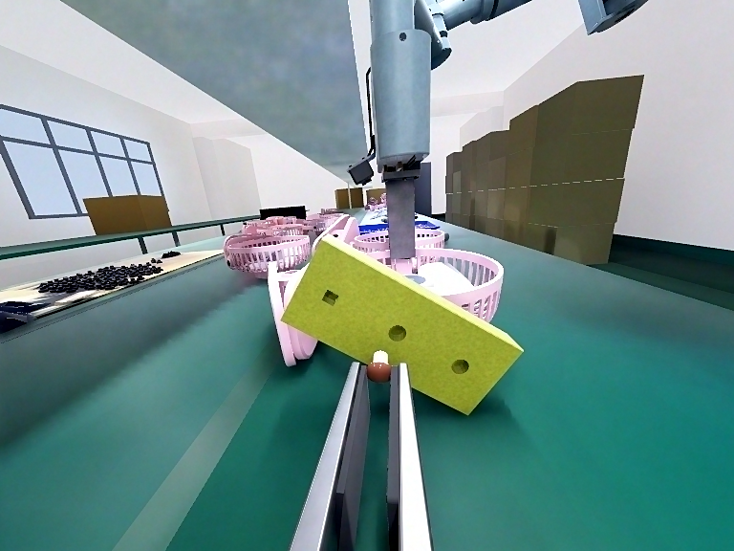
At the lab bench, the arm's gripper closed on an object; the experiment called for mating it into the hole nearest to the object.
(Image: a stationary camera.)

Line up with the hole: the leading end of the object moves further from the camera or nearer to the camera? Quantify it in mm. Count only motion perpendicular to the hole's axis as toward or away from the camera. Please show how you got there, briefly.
Leading end at (380, 355), hole at (397, 333)
Gap along the axis ≈ 23.5 mm
Pushed straight in, it lands at (379, 331)
Its miss has a component of 3.5 px nearer to the camera
Scale that way ≈ 1.59 px/mm
Offset = 3.5 / 1.59 = 2.2 mm
=> 2.2 mm further
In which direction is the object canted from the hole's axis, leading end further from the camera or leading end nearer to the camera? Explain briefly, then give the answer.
If it were straight, the object would be seen about 34° from end-on
It's seen about 48° from end-on
Its back end leans 48 - 34 = 14° further from the camera, so its leading end points nearer to the camera
=> nearer
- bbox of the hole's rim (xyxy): [388, 325, 406, 341]
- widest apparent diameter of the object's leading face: 14 px
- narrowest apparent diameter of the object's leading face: 10 px
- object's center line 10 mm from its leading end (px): (379, 373)
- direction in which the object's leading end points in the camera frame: [0.10, -0.50, 0.86]
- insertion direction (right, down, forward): [0.03, -0.28, 0.96]
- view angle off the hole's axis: 30°
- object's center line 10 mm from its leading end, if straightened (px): (381, 369)
